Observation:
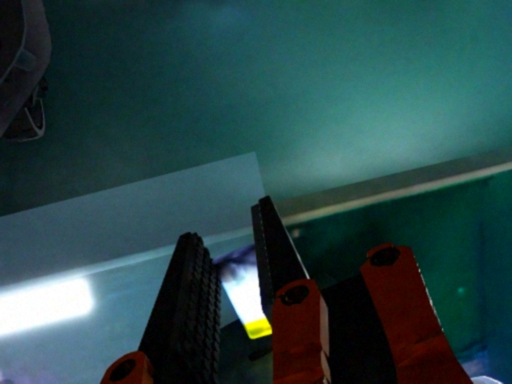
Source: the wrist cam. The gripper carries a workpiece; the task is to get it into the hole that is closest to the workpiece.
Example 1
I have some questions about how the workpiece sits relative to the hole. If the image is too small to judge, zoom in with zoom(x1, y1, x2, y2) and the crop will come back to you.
zoom(190, 220, 350, 380)
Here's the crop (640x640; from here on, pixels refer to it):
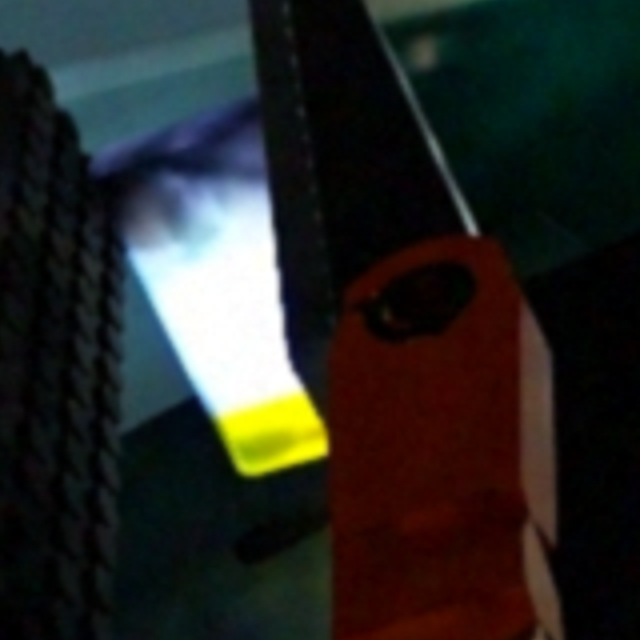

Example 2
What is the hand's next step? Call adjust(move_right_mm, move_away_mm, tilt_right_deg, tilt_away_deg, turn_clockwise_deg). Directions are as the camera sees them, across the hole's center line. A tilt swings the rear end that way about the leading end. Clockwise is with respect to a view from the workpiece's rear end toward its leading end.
adjust(-2.5, 2.0, 1, -4, -30)

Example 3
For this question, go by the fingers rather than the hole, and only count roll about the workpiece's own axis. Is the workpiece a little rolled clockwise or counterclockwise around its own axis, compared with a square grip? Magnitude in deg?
clockwise, 14.3 deg
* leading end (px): [348, 443]
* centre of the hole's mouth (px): [343, 496]
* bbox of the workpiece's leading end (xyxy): [239, 398, 459, 487]
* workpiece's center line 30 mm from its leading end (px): [203, 152]
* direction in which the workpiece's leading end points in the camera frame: [0.43, 0.89, 0.18]

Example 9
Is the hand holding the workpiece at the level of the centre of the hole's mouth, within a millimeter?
no
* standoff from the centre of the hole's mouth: 6 mm
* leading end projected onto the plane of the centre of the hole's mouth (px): [373, 495]
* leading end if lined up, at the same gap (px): [319, 445]
